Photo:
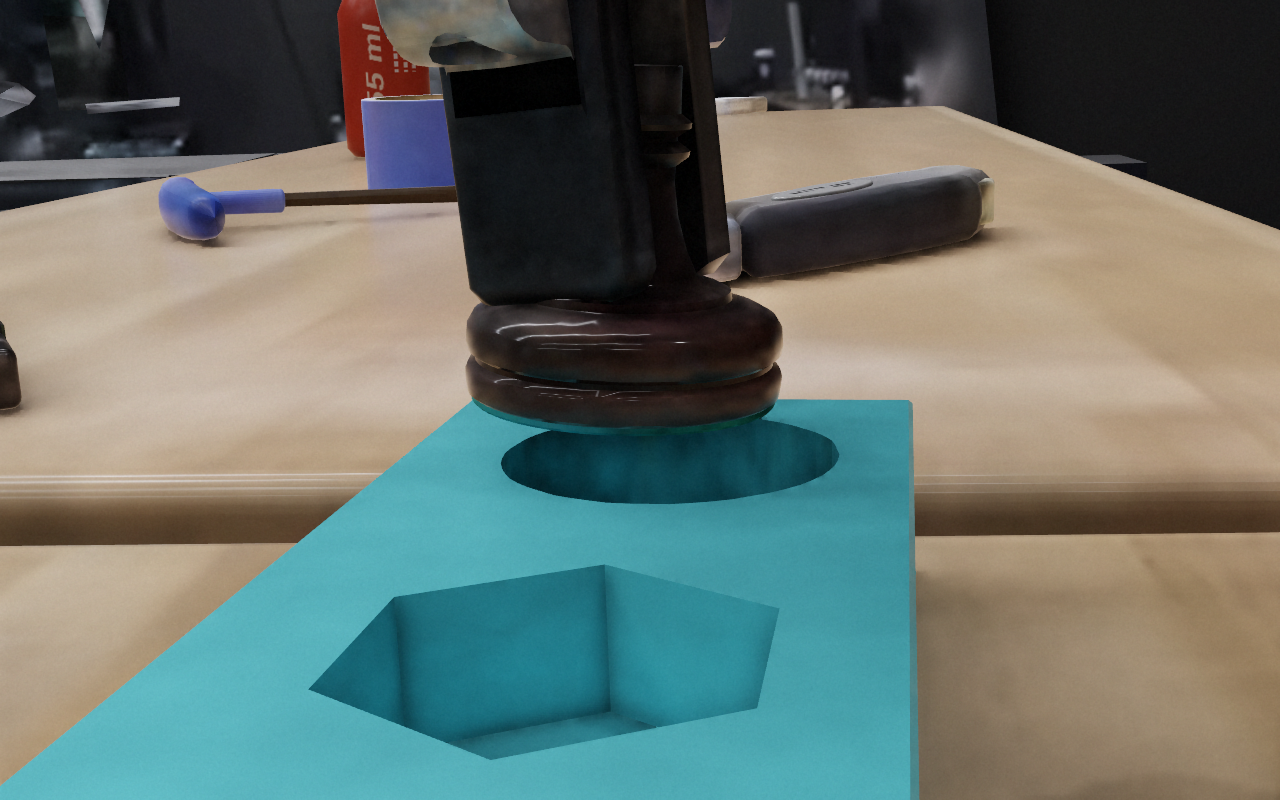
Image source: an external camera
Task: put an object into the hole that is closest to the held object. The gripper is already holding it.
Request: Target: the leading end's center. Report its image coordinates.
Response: (623,398)

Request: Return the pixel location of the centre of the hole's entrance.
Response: (668,454)

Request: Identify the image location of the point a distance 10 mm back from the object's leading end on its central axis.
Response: (624,314)

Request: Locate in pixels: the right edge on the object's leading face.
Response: (779,401)

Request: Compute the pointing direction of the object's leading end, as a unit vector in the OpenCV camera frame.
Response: [-0.02, 0.97, 0.24]

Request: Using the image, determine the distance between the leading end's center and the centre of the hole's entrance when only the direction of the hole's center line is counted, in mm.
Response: 6.8 mm

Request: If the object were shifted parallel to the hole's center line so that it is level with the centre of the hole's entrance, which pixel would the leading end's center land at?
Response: (625,454)

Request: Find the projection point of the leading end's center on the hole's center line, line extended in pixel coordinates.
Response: (666,398)

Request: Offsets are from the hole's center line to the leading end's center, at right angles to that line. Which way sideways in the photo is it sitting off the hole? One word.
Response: left

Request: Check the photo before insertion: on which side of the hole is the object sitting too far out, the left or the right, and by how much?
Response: The left, 5.1 mm

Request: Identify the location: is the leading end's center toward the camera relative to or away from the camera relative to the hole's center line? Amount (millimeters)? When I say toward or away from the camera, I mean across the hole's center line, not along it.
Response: Away, 0.6 mm

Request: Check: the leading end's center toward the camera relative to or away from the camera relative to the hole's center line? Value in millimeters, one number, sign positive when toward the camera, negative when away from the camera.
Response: -0.6

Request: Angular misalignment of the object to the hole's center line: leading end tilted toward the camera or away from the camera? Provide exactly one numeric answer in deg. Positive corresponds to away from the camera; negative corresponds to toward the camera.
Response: 1

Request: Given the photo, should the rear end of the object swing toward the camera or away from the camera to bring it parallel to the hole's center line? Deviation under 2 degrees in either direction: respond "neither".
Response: neither

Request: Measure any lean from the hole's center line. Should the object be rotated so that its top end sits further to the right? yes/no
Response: no

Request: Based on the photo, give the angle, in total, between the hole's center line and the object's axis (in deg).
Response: 3 degrees
